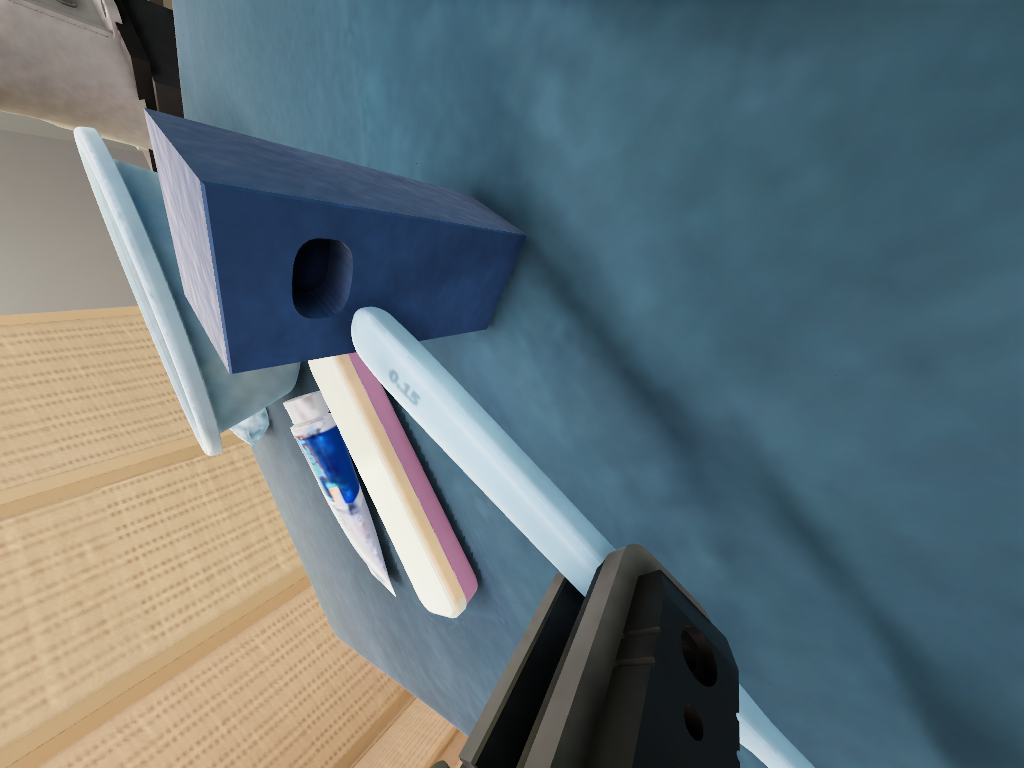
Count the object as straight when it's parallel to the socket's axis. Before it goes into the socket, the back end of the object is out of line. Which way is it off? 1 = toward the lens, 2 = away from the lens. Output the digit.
2
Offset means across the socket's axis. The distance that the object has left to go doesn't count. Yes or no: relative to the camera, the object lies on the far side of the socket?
Yes
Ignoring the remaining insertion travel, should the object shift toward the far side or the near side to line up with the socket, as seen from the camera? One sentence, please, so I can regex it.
It should shift toward the near side.
